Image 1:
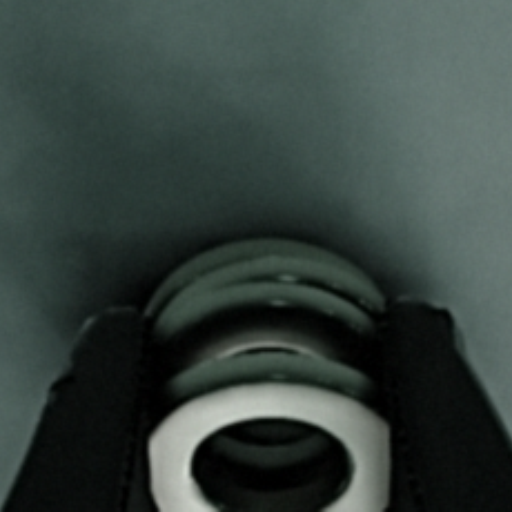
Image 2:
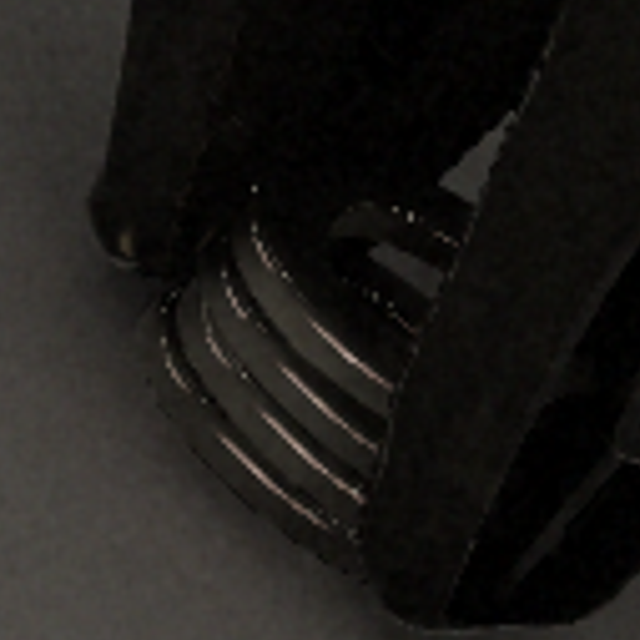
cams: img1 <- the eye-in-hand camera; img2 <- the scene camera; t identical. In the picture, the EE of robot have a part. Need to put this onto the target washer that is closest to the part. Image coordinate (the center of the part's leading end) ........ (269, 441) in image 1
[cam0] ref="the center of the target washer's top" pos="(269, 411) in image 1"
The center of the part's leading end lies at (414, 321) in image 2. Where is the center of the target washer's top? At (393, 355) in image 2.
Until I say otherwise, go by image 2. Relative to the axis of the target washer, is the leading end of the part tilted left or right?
right
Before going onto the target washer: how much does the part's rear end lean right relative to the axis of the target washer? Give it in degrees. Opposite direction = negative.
-4
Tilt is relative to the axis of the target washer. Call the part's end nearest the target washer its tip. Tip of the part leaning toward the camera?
No
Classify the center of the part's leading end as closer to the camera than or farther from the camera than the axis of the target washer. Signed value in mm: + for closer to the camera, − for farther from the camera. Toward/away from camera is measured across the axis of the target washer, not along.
0
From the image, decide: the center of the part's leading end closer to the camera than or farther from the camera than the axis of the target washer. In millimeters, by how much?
0 mm
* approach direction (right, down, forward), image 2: [-0.62, 0.72, 0.31]
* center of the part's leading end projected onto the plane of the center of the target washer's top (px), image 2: (386, 353)
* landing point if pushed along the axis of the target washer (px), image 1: (268, 416)
